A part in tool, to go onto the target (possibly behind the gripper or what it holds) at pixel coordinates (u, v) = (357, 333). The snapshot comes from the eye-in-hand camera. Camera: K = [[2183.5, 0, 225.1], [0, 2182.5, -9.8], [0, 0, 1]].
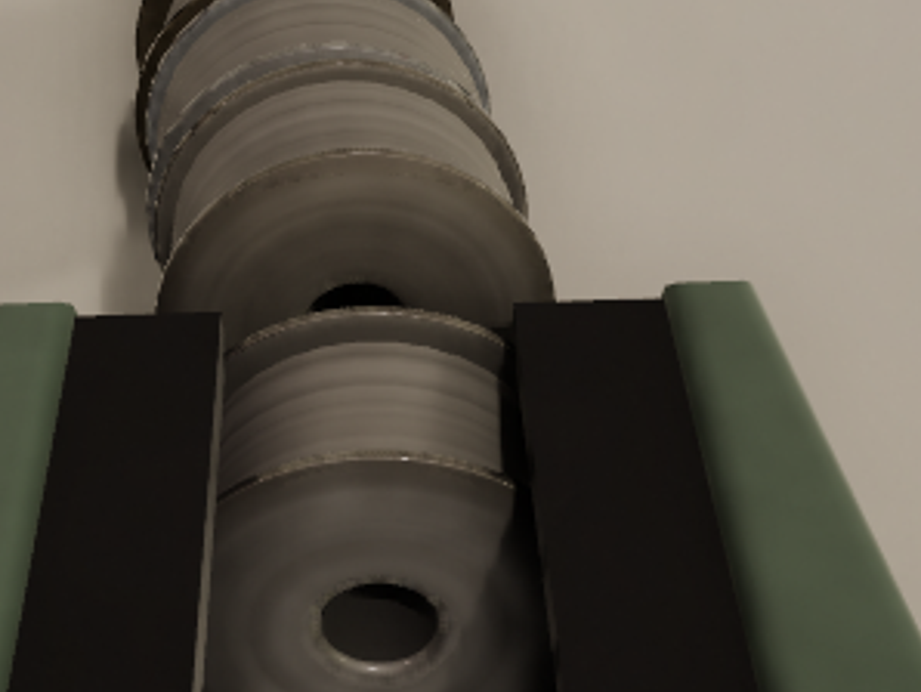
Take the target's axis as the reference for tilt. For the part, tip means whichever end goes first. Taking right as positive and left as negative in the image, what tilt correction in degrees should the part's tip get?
-5°
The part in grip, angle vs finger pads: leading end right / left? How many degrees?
0 degrees
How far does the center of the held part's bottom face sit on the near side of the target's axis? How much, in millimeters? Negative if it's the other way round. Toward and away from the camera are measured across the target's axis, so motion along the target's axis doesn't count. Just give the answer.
-3.9
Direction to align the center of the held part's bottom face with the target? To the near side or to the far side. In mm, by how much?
Near side, 3.9 mm
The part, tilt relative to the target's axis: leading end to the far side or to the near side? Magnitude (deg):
Near side, 6 degrees
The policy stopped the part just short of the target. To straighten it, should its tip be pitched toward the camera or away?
Its tip should be pitched away from the camera.
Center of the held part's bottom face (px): (373, 456)
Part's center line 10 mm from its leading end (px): (378, 602)
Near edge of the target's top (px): (331, 160)
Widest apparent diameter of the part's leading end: 416 px
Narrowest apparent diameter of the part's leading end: 301 px
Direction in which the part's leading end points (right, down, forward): [0.03, -0.54, 0.84]
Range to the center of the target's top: 12.0 cm
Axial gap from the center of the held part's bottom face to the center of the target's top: 5.7 mm
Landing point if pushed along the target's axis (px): (364, 390)
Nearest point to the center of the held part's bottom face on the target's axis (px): (366, 396)
